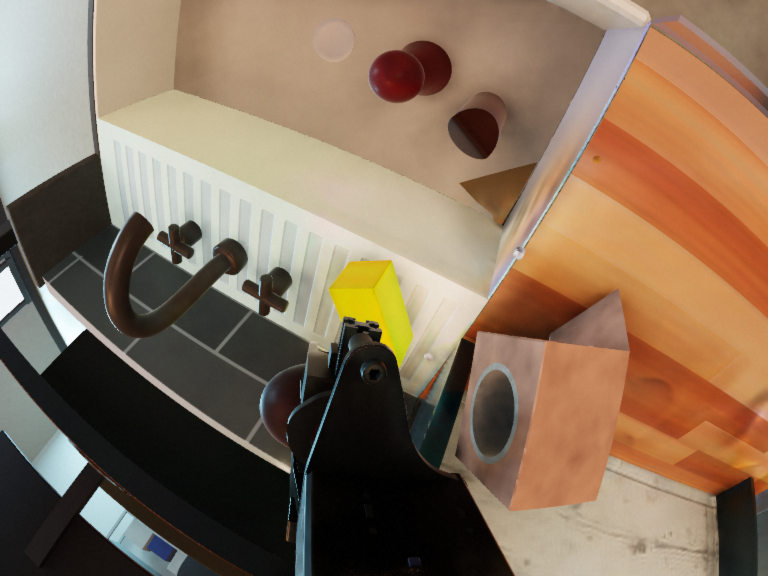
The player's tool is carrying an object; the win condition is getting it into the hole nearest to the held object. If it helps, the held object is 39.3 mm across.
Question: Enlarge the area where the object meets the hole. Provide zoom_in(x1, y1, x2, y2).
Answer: zoom_in(250, 196, 630, 576)
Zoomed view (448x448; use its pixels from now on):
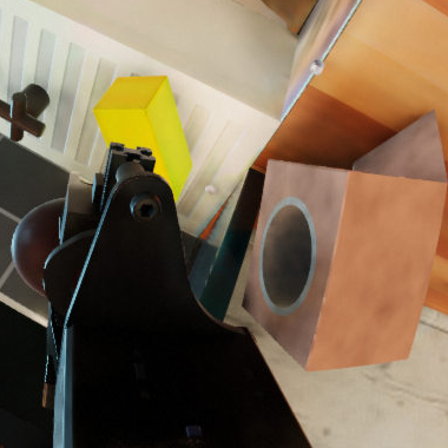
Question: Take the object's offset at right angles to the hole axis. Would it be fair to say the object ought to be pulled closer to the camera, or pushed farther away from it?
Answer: pulled
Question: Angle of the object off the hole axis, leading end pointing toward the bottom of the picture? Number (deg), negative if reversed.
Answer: -4
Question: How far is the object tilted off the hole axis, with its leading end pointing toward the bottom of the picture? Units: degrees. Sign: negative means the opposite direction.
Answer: -4
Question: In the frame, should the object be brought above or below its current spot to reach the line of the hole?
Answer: Above
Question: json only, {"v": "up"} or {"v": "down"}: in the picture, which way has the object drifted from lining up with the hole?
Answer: {"v": "down"}
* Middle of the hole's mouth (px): (284, 256)
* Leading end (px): (184, 255)
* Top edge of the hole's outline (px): (288, 204)
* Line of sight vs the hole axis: 62°
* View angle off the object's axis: 75°
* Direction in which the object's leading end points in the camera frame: [0.98, 0.09, 0.18]
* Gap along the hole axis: 39 mm
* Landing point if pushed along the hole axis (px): (280, 261)
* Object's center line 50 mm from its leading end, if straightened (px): (46, 237)
